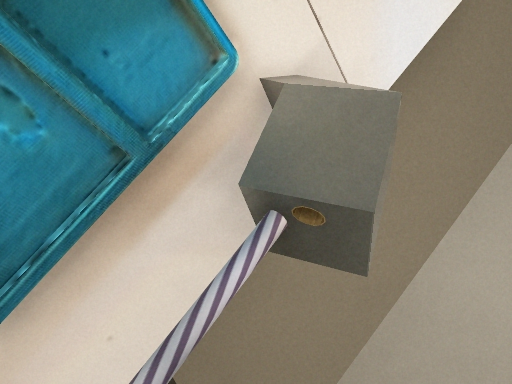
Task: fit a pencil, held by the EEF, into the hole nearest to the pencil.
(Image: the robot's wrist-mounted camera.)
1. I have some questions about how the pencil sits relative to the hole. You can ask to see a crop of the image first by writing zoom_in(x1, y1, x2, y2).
zoom_in(200, 170, 360, 330)
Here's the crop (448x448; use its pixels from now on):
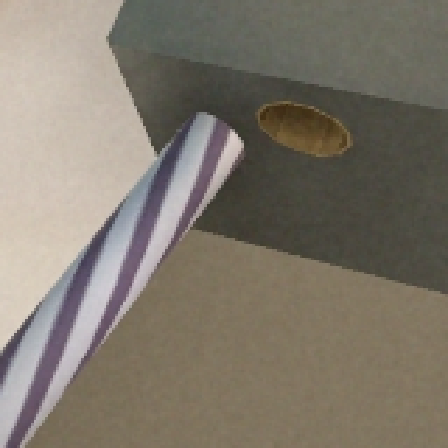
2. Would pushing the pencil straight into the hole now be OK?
No. Swing the pencil's rear end 15° to the right, pivoting on its leading end. Shift the pencil 8.5 mm to the right and 2.6 mm toward the viewer. Then push it straight in.
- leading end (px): (218, 134)
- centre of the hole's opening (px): (303, 129)
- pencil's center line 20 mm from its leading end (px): (109, 273)
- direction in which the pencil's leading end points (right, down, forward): [0.58, -0.68, 0.45]
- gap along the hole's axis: 2.8 mm
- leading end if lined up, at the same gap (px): (296, 151)
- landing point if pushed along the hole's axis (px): (226, 113)
